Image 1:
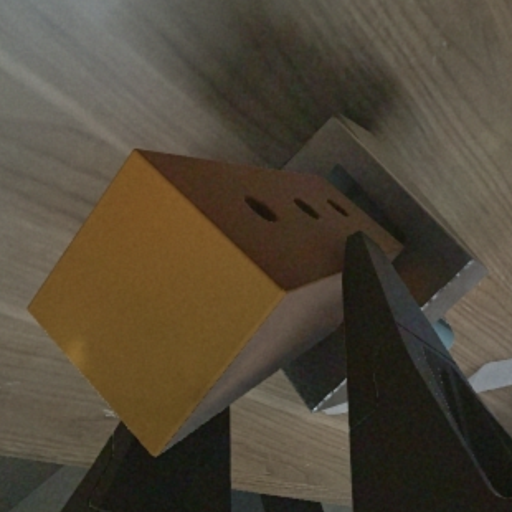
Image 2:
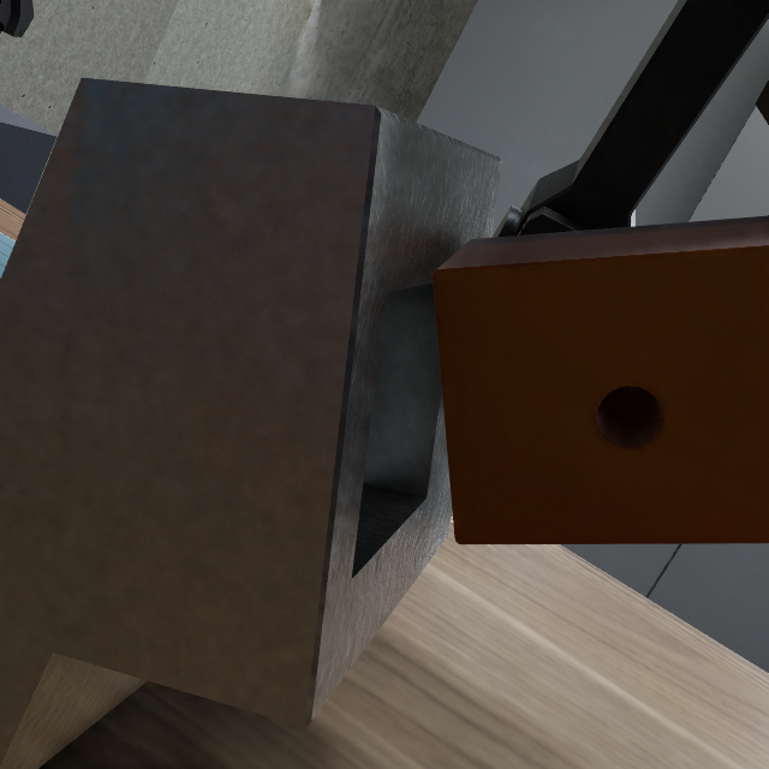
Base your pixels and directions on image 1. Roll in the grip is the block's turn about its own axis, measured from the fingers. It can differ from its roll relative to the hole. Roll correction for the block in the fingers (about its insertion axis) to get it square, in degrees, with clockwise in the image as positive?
25°
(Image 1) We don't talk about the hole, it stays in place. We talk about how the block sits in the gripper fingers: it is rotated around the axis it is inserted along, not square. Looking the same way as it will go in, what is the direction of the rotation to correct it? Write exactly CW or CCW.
CW
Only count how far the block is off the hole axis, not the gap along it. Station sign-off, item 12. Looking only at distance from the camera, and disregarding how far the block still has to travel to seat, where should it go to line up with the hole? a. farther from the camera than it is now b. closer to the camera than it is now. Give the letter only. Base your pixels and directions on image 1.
a
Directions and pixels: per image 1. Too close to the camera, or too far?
Too close.
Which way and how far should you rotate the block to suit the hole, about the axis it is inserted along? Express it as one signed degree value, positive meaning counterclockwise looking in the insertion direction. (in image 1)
-5°
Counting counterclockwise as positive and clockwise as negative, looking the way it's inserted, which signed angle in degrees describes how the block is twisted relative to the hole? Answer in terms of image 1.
5°
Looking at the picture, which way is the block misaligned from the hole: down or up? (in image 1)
Down
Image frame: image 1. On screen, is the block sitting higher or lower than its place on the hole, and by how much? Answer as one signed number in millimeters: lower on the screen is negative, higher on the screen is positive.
-6.3 mm
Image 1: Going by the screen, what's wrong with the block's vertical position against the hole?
It's low
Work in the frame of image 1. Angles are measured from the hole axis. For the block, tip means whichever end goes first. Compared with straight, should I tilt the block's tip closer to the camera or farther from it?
Closer to the camera.
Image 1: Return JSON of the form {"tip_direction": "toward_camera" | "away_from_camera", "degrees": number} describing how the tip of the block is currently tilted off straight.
{"tip_direction": "away_from_camera", "degrees": 8}
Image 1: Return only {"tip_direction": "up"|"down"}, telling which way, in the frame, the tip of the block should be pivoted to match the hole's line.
{"tip_direction": "down"}
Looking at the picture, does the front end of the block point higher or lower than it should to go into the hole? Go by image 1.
higher
